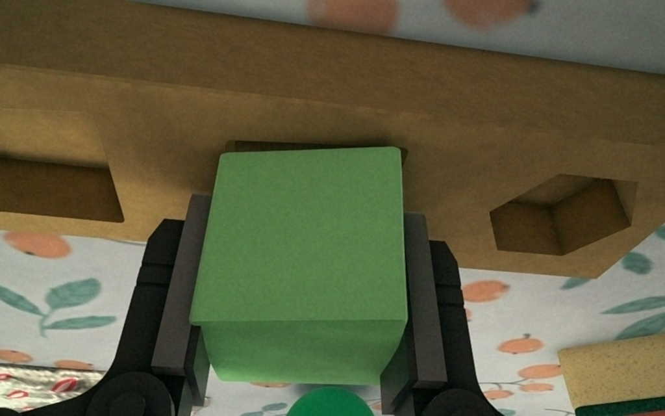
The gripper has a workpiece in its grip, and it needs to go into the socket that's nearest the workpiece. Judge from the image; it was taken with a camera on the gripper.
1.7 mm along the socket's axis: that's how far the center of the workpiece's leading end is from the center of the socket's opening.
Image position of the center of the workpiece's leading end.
[310, 196]

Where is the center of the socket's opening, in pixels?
[308, 194]

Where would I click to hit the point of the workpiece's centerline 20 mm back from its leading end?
[306, 271]

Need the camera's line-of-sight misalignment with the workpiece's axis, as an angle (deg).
53

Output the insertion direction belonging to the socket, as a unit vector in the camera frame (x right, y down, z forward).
[0.00, -0.81, 0.59]

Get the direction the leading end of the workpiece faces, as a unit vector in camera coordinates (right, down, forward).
[0.01, -0.82, 0.58]

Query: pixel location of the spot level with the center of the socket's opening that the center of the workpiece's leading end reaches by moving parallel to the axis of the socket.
[310, 190]

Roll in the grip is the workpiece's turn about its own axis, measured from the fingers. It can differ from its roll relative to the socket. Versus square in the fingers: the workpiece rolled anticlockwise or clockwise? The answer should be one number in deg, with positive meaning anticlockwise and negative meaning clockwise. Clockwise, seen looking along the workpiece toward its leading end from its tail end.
6

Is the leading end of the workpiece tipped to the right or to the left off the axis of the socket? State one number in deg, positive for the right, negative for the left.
0

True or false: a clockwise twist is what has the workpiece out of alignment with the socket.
False

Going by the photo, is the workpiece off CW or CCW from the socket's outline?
It's off 7° CCW.

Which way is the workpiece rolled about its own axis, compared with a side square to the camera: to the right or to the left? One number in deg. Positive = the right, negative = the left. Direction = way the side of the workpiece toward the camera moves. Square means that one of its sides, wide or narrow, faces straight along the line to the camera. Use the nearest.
-2

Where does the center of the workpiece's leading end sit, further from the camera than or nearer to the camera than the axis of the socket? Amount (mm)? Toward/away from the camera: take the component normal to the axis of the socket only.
1.7 mm nearer

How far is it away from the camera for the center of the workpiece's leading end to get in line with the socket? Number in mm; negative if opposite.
1.7
